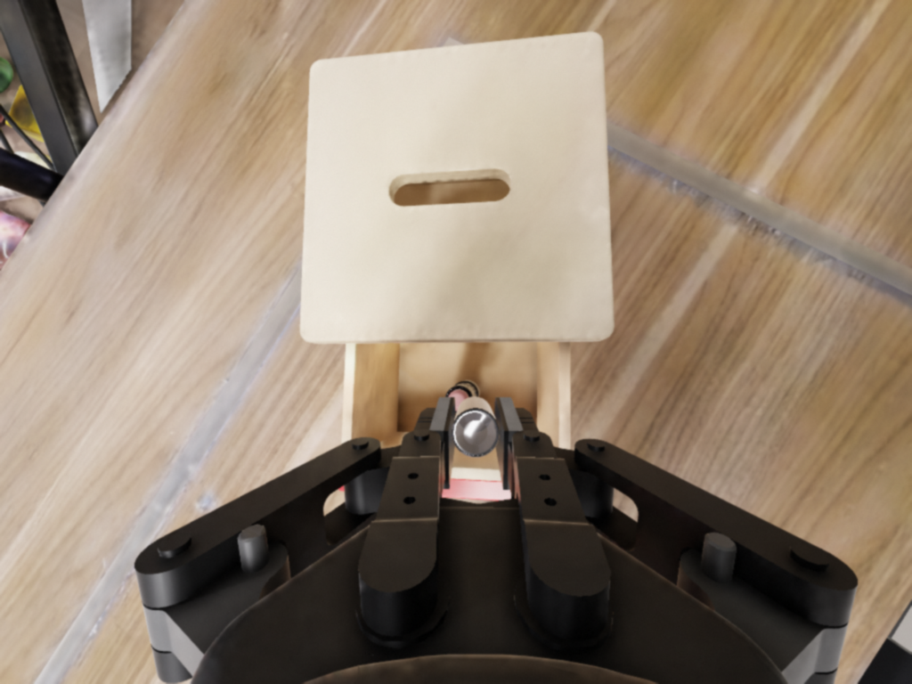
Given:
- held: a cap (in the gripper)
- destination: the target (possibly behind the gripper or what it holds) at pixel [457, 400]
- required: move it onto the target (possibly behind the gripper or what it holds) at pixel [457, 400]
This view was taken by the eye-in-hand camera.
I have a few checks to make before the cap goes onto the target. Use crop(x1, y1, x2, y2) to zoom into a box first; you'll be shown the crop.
crop(420, 380, 520, 480)
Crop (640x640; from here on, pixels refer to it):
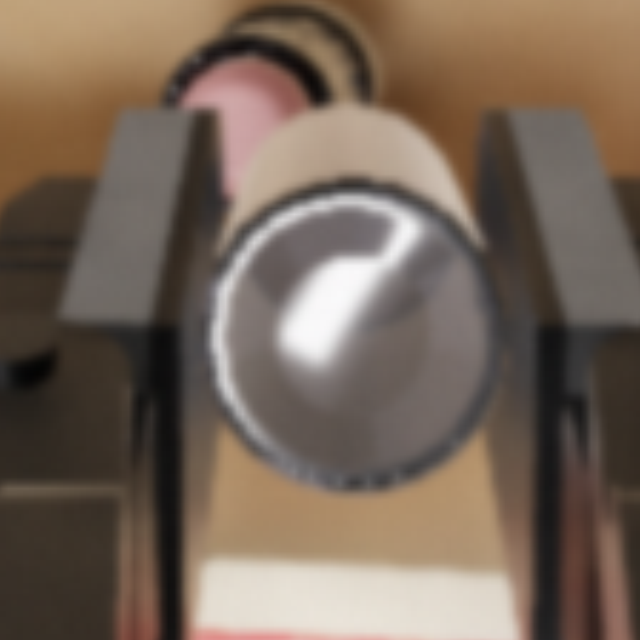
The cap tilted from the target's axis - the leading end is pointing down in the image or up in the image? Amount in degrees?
Up, 0.5 deg
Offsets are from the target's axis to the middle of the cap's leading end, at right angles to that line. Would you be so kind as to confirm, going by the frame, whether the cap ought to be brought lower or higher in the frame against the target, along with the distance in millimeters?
Higher, 6.7 mm
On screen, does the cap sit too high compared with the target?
No
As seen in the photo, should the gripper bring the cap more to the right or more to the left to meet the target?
It should bring it more to the left.
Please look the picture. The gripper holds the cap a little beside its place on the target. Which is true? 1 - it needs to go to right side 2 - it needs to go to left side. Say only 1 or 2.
2
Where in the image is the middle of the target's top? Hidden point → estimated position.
(239, 131)
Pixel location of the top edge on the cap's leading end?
(347, 104)
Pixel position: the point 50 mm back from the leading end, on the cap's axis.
(353, 320)
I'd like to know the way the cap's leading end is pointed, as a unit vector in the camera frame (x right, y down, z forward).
[0.05, 0.08, 1.00]
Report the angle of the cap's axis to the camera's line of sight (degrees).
7.0 deg
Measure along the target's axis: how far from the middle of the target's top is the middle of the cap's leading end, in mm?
Unclear when looking along the axis: probably 0 to 8 mm. A look from the side would help.
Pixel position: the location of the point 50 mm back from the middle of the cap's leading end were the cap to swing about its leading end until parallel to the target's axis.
(297, 313)
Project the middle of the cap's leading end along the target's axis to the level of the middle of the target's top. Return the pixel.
(349, 214)
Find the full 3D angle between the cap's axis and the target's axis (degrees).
3.9 deg
